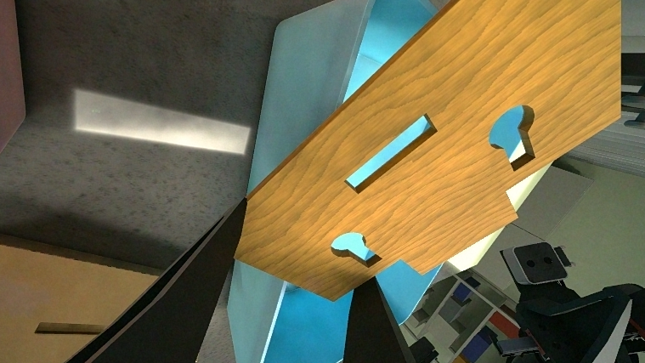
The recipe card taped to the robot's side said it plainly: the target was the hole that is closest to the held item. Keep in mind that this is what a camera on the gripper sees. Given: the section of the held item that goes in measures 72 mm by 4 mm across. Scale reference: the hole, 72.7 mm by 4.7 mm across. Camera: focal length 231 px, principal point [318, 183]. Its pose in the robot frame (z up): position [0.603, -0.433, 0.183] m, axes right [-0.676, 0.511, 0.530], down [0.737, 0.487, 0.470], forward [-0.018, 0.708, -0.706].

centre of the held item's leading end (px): [279, 275]
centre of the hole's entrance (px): [122, 330]
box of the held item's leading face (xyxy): [202, 236, 333, 302]
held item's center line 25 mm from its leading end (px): [321, 243]
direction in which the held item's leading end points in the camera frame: [-0.73, 0.63, 0.29]
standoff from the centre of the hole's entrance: 114 mm
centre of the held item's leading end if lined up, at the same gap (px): [276, 276]
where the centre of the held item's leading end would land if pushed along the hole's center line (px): [127, 328]

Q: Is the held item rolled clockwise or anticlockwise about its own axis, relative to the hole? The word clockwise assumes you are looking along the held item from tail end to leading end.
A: clockwise

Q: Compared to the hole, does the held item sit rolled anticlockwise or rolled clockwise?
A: clockwise

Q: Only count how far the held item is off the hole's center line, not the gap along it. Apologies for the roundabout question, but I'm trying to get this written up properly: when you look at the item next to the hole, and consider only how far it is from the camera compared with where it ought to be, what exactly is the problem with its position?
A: It's too far from the camera

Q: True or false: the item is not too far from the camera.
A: False

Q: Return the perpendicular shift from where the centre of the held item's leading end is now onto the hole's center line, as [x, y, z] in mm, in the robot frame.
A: [0.6, -2.5, 1.1]

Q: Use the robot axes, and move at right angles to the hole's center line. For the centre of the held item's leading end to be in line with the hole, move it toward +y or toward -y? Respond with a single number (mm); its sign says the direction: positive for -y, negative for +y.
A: 2

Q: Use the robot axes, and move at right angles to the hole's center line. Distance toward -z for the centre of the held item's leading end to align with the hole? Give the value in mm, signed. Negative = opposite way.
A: -1

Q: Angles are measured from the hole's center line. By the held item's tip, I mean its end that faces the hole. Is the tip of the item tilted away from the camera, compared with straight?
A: Yes

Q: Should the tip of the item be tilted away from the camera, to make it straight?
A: No

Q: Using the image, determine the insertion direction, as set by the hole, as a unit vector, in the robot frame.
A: [0.87, 0.00, -0.49]

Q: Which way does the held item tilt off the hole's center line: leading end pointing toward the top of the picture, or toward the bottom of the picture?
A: down

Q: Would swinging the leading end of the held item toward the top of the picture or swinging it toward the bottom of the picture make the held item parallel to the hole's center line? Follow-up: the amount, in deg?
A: 14° up
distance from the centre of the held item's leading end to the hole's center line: 3 mm
